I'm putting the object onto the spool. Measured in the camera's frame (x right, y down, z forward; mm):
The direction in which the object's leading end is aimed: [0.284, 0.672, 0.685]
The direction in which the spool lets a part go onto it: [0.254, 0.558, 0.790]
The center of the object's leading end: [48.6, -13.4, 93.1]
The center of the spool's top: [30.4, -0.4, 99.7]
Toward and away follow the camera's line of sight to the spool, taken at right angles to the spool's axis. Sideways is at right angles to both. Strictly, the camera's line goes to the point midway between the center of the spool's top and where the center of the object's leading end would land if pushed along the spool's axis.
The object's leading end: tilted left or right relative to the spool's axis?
Right

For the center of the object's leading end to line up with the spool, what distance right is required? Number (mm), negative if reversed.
-18

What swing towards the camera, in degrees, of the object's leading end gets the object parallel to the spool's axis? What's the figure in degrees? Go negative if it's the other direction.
-8

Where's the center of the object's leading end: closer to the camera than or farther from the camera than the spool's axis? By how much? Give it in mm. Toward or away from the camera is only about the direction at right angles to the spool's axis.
Farther, 13 mm
